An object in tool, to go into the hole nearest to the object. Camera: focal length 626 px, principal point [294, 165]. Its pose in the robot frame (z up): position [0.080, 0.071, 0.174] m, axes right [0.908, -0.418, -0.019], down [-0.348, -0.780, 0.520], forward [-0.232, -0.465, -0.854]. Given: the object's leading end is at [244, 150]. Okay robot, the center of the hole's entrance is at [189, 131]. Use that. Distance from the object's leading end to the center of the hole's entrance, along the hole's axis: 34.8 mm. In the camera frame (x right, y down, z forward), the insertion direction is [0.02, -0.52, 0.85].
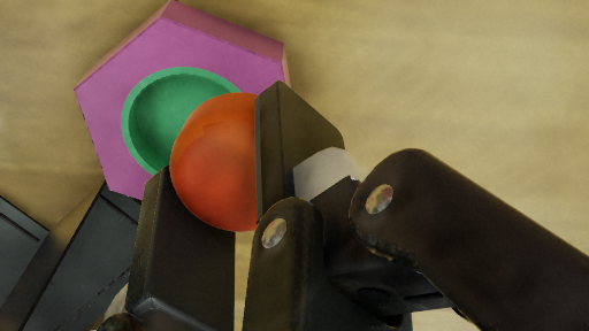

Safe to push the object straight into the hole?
No. Swing the object's back end 4 degrees right, pivoting on its leading end. Shift the object 14.6 mm left and 18.7 mm to the far side. Then push it straight in.
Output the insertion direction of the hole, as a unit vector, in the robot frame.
[0.00, 0.00, -1.00]
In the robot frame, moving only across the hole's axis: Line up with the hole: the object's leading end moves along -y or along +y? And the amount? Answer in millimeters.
4.3 mm -y
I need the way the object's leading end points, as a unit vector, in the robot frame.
[0.05, -0.05, -1.00]
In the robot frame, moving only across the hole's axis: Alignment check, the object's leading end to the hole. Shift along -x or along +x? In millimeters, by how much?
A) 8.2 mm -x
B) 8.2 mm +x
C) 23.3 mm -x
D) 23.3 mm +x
C
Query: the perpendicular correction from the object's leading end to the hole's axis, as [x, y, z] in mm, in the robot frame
[-23.3, -4.3, 0.0]
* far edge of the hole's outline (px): [178, 180]
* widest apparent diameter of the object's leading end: 130 px
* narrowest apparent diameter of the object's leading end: 112 px
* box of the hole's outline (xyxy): [128, 74, 251, 182]
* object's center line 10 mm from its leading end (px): [237, 173]
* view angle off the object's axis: 30 degrees
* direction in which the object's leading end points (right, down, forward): [0.09, -0.50, 0.86]
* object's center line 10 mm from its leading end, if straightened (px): [240, 174]
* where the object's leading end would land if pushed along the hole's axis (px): [255, 87]
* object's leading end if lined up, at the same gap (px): [166, 199]
